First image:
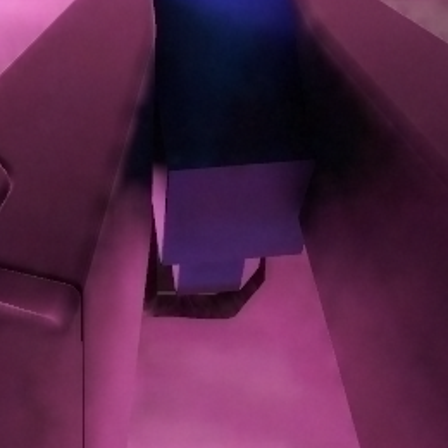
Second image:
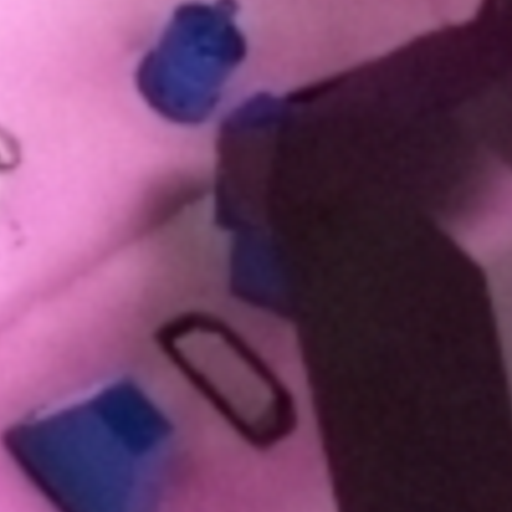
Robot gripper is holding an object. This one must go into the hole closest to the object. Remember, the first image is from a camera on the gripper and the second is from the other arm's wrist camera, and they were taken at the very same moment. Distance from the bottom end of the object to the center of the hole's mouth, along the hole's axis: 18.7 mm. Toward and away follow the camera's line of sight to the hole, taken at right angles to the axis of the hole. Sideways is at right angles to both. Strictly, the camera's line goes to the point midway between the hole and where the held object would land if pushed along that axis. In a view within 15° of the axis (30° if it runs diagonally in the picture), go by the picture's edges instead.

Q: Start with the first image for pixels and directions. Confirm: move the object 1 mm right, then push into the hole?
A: Not yet. Swing the object's back end 27° down in the image, pivoting on its leading end. Turn it 5° clockwise, as seen from its back end. Then make that move, and slide it straight in.
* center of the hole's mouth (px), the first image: x=199, y=208
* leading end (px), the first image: x=206, y=209
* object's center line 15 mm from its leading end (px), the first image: x=216, y=125
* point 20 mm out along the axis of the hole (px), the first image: x=215, y=204
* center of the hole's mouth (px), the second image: x=232, y=376
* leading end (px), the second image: x=291, y=303
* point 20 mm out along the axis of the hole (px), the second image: x=296, y=293
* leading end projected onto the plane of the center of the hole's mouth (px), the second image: x=231, y=380
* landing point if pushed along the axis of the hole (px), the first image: x=192, y=212
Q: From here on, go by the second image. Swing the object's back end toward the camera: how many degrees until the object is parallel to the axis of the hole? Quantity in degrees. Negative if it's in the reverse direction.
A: +5
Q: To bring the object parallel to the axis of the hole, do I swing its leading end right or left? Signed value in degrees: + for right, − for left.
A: -26
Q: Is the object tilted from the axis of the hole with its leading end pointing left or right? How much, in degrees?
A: right, 26°
